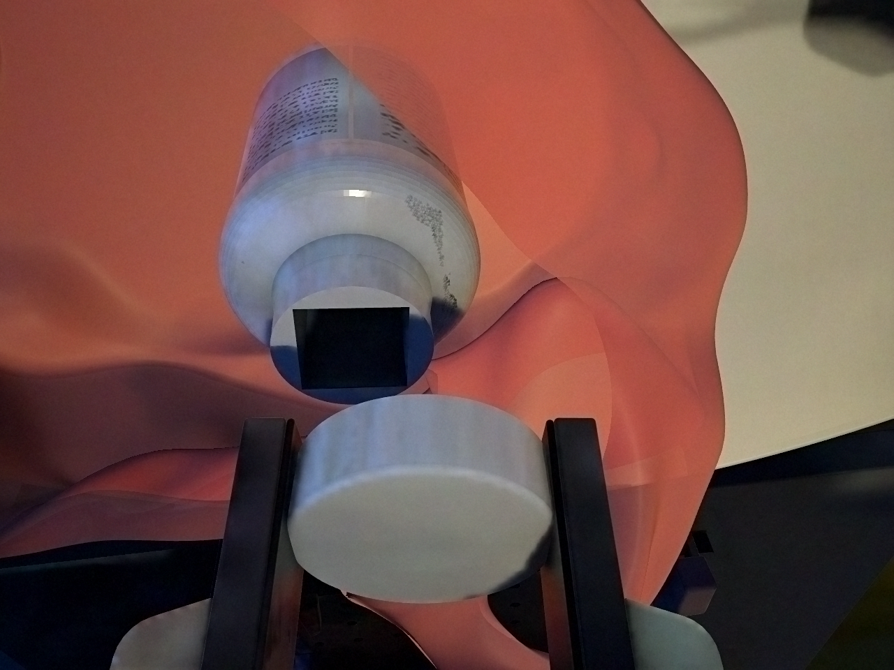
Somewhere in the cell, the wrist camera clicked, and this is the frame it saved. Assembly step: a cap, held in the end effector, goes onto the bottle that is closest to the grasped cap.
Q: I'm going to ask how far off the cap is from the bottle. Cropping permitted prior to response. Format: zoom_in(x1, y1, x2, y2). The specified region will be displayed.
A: zoom_in(230, 70, 770, 610)
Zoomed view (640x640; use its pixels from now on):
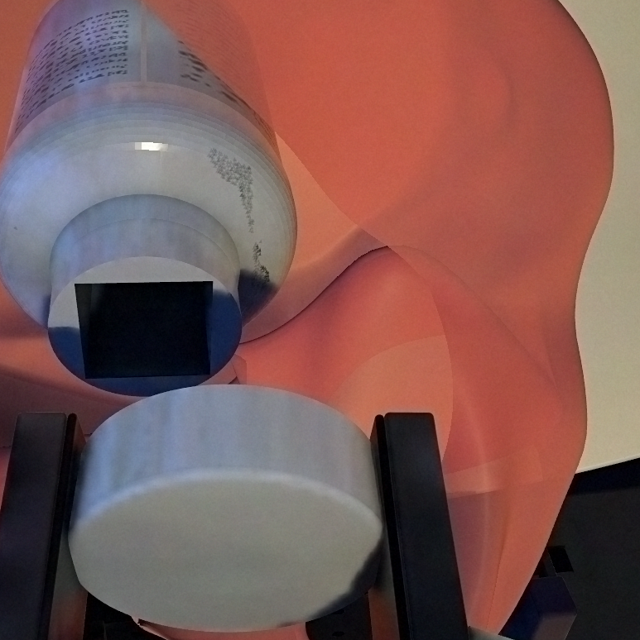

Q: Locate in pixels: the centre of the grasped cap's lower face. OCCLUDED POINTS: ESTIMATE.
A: [229, 480]

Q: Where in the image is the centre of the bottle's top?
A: [146, 332]

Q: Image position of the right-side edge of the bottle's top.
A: [242, 328]

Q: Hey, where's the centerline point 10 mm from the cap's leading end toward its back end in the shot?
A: [228, 548]

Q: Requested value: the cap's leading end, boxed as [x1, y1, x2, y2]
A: [79, 384, 378, 553]

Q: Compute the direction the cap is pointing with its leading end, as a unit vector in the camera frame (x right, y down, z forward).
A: [-0.01, -0.71, 0.71]

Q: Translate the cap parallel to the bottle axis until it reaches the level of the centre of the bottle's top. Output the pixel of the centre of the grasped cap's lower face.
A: [215, 320]

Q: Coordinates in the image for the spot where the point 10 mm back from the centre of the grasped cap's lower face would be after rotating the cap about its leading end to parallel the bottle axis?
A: [235, 546]

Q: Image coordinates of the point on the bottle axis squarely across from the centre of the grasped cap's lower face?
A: [145, 494]

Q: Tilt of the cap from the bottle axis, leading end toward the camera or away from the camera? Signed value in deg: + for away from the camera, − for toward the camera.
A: -3

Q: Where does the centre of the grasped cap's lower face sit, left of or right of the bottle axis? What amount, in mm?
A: Right, 11.1 mm

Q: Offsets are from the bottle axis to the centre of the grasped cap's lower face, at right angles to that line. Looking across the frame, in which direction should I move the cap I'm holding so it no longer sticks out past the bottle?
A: To the left.

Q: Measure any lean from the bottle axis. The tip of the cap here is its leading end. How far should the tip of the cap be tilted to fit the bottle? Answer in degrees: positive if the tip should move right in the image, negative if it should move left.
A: -5°

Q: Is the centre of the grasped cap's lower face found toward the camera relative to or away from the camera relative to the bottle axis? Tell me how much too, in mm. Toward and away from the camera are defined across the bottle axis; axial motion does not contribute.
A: Toward, 2.1 mm

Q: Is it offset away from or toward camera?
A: Toward
